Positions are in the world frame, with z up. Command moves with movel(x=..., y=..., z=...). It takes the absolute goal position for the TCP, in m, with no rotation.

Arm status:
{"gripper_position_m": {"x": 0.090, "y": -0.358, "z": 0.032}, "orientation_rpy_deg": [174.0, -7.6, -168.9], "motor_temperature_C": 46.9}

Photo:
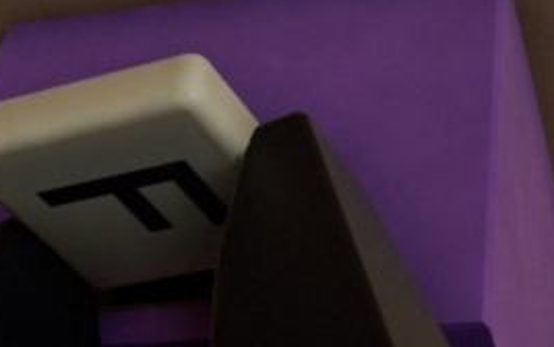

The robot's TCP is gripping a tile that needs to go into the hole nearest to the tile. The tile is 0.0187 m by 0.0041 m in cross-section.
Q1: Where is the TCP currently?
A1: {"x": 0.090, "y": -0.358, "z": 0.032}
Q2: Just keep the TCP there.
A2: movel(x=0.090, y=-0.358, z=0.032)
